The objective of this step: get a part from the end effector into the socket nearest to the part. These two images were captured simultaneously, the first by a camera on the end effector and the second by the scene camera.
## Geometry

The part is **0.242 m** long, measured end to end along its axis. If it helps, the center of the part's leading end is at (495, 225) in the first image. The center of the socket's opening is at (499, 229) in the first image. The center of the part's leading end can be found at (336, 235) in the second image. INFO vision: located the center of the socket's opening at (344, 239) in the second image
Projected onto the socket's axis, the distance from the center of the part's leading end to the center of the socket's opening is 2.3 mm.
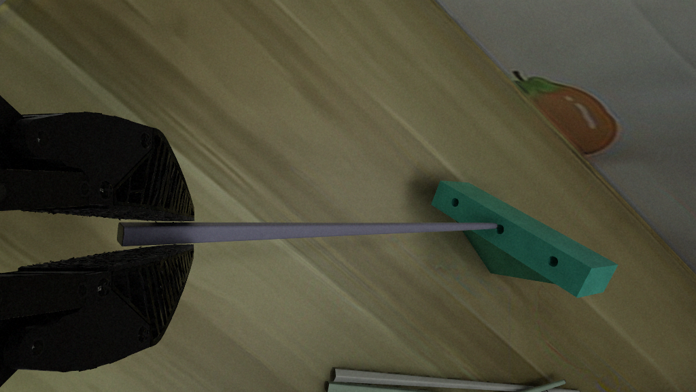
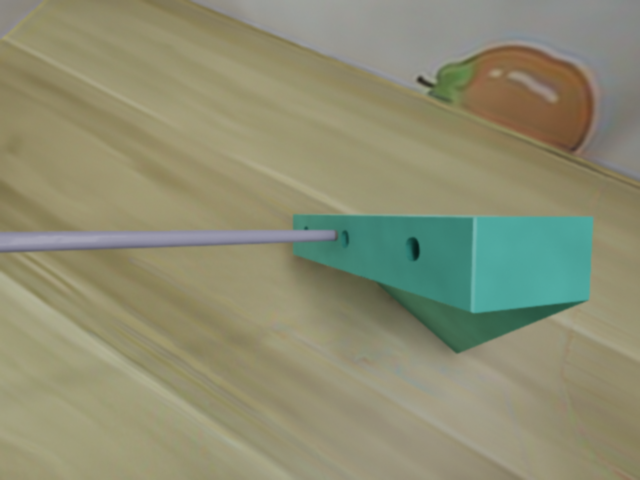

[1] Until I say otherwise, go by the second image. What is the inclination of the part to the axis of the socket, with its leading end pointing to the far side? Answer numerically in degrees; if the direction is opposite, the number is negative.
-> 0

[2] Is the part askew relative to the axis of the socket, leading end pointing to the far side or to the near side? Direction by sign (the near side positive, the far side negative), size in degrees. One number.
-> 0

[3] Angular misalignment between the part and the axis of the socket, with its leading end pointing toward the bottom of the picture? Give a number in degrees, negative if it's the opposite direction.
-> 0

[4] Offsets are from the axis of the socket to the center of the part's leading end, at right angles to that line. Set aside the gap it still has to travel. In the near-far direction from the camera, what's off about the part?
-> It's too far from the camera.

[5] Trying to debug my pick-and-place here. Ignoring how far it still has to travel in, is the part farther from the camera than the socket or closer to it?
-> Farther
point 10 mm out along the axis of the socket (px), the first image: (491, 229)
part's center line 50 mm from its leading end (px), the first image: (449, 226)
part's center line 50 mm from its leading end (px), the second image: (194, 238)
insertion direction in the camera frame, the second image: [0.93, -0.02, 0.36]
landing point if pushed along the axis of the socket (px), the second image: (341, 235)
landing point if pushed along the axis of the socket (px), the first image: (497, 225)

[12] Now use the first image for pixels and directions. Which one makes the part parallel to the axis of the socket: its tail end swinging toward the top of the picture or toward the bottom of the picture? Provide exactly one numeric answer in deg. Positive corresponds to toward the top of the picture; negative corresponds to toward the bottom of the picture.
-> 0
